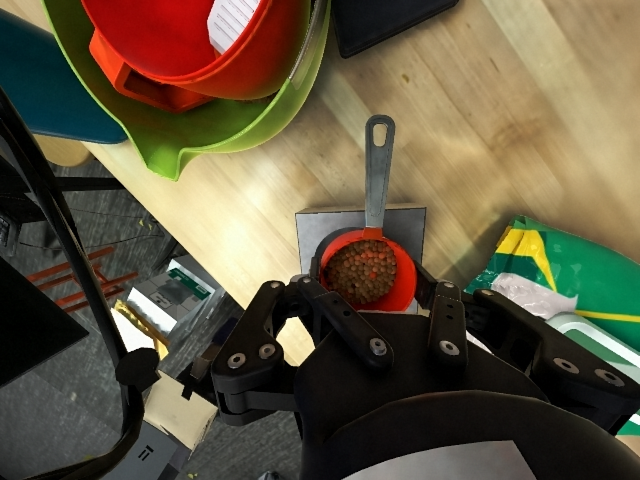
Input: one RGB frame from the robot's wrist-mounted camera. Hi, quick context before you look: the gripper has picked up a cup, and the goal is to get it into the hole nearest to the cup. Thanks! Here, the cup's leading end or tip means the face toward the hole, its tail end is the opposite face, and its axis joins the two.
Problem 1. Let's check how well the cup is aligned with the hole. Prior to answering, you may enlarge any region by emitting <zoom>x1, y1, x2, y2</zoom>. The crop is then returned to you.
<zoom>270, 200, 440, 370</zoom>
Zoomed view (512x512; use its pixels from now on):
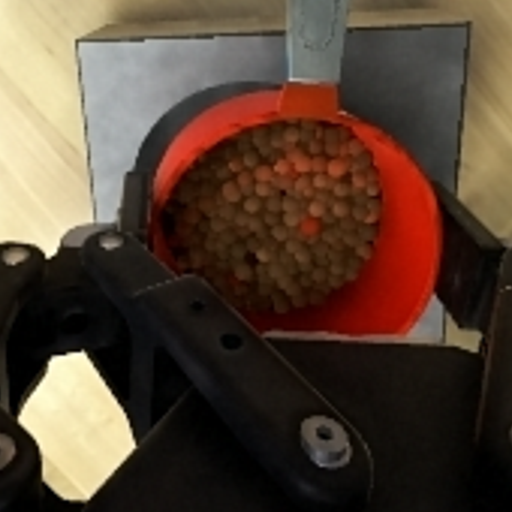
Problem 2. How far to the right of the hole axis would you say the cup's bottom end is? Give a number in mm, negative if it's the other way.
6.1
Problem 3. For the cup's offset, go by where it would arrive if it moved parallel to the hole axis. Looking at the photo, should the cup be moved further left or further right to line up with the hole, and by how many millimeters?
Further left, 6.1 mm
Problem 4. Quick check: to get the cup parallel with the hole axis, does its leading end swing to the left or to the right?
Right
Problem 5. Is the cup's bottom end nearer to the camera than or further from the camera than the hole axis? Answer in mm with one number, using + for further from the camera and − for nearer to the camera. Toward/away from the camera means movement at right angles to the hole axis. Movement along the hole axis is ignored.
-2.6
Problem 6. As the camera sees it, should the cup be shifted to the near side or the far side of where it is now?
the far side
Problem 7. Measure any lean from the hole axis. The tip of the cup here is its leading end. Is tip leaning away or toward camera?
away
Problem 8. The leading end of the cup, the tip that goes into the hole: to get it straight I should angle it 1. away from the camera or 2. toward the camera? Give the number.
2
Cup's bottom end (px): [268, 206]
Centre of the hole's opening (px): [249, 198]
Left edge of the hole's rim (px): [131, 193]
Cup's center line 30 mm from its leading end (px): [291, 248]
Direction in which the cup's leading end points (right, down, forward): [0.01, -0.20, 0.98]
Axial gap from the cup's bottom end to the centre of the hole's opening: 10.8 mm
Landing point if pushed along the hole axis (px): [268, 192]
